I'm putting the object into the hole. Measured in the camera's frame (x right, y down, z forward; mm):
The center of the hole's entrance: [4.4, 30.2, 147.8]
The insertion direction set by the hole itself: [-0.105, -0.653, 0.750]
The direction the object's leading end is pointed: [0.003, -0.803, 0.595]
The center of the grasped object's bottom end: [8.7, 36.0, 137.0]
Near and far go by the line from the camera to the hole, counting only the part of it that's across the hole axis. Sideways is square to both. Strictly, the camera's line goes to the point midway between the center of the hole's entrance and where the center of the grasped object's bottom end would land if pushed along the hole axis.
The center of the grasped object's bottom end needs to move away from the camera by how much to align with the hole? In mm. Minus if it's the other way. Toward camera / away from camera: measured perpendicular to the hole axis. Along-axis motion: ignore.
+2

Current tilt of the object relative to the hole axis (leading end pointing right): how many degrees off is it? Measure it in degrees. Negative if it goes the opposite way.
+8

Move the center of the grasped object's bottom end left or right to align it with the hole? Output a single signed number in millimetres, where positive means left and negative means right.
+3

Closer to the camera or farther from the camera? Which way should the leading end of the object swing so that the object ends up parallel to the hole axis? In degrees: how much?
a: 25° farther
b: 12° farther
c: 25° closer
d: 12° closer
b
